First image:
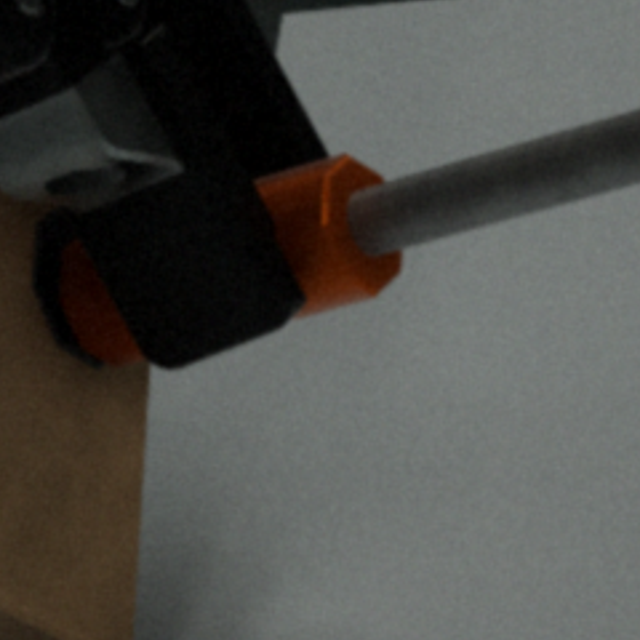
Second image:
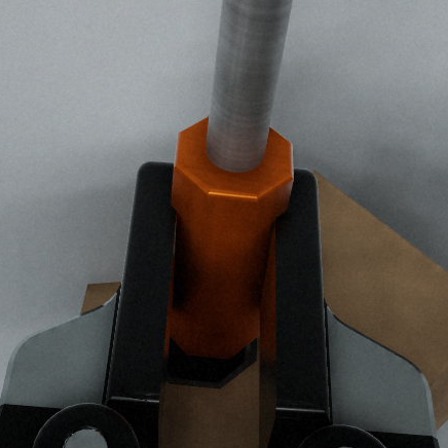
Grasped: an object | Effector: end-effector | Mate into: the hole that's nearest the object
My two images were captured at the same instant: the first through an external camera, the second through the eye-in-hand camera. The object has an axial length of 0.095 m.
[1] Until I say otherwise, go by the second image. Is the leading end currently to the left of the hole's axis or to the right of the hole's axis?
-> right
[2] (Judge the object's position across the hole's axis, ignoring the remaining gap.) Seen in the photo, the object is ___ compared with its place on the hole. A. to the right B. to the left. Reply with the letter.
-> A
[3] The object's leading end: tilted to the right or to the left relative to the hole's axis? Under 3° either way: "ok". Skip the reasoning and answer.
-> ok
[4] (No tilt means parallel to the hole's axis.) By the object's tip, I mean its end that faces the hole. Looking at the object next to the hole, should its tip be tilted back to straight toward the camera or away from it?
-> Its tip should be tilted back toward the camera.
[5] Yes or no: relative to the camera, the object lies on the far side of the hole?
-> Yes
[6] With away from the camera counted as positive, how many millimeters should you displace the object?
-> -2 mm
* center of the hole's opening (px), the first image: (82, 284)
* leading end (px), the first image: (96, 299)
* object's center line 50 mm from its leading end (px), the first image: (437, 203)
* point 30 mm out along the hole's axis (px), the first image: (286, 234)
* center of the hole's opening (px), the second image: (198, 333)
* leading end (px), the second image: (210, 317)
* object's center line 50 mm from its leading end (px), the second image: (243, 95)
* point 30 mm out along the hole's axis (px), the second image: (212, 212)
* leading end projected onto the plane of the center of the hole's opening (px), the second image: (209, 325)
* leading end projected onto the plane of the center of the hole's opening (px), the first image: (81, 303)
